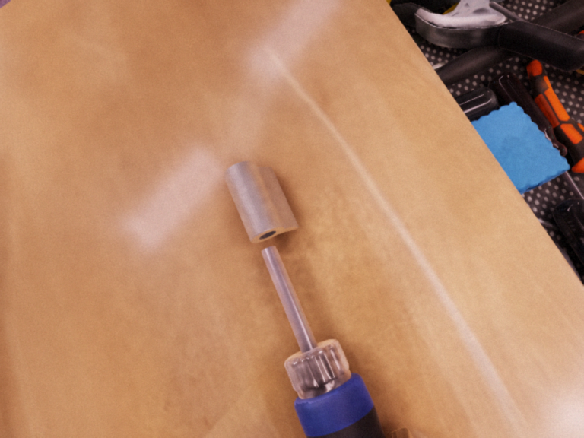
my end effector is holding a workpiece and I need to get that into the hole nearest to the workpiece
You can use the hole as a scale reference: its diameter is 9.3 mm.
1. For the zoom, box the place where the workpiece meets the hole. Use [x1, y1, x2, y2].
[230, 210, 330, 310]
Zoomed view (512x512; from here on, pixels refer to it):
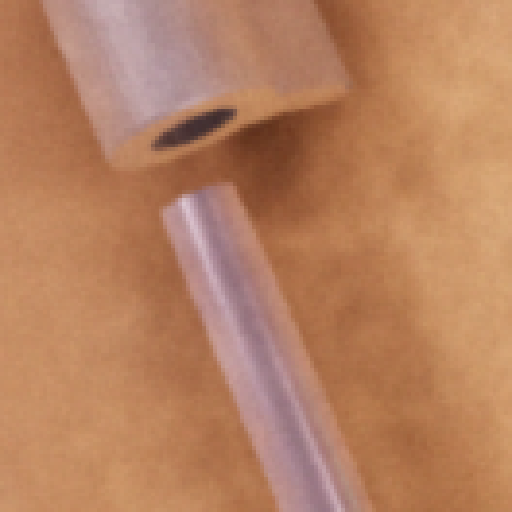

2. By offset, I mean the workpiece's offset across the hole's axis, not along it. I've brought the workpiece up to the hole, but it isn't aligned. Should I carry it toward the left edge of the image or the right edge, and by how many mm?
The right edge, 2.5 mm

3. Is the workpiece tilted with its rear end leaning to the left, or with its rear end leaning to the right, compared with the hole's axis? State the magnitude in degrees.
Left, 0.4°

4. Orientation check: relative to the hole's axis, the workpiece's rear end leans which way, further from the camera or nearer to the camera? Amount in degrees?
Nearer, 0.1°

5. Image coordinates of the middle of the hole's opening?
x=194, y=129

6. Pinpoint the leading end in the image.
x=197, y=199

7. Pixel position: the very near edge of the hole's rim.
x=189, y=118

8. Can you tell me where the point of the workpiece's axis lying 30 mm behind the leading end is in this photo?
x=317, y=488

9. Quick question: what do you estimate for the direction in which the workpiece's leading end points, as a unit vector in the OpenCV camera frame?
[-0.40, -0.88, 0.25]

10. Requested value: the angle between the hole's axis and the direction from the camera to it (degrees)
76.4°

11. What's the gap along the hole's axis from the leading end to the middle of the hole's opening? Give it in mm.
6.5 mm

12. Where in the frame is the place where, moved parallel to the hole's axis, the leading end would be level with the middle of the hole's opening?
x=171, y=139

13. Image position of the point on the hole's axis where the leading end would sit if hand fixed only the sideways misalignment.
x=219, y=188
